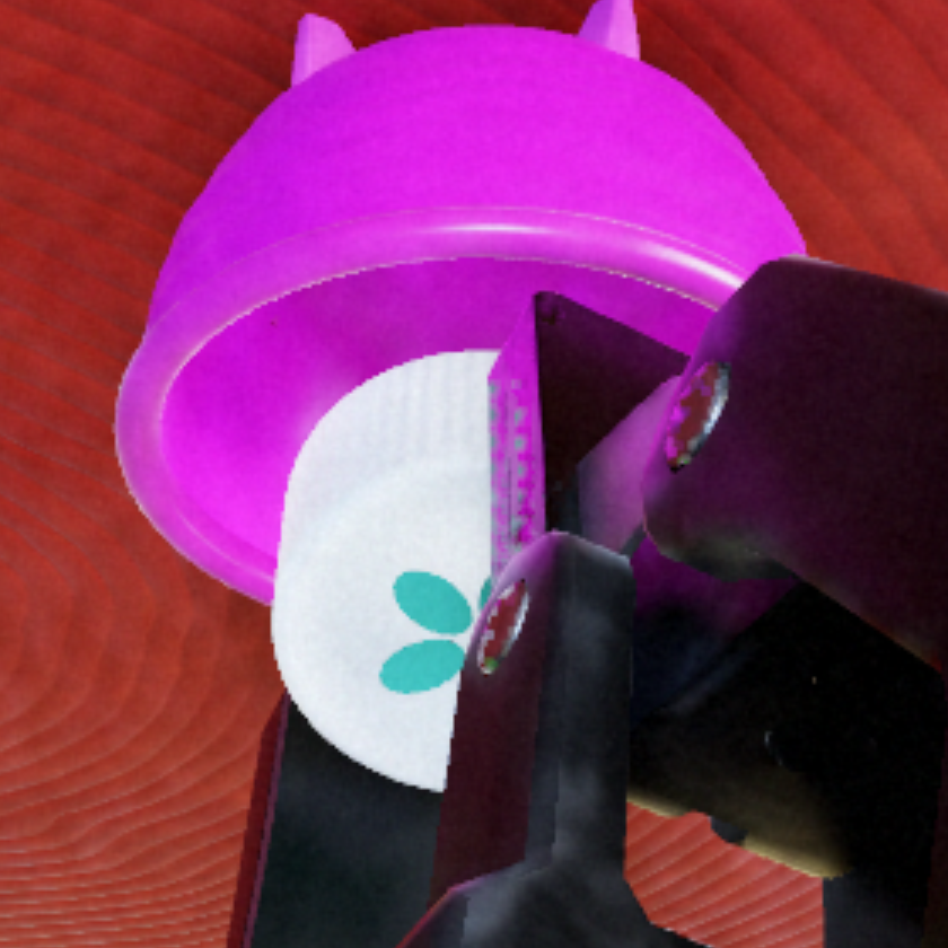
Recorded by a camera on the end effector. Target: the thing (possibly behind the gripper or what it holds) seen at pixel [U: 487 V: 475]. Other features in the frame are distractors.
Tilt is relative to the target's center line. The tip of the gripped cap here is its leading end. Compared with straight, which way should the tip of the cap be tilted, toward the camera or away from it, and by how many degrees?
Toward the camera, 24°

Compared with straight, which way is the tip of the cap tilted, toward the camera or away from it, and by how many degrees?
Away from the camera, 24°

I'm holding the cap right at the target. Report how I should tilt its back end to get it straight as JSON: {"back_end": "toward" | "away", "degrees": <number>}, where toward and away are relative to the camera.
{"back_end": "away", "degrees": 24}

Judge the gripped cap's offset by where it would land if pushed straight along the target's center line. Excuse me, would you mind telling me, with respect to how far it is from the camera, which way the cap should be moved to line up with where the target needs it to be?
Farther from the camera

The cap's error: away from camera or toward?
Toward the camera.
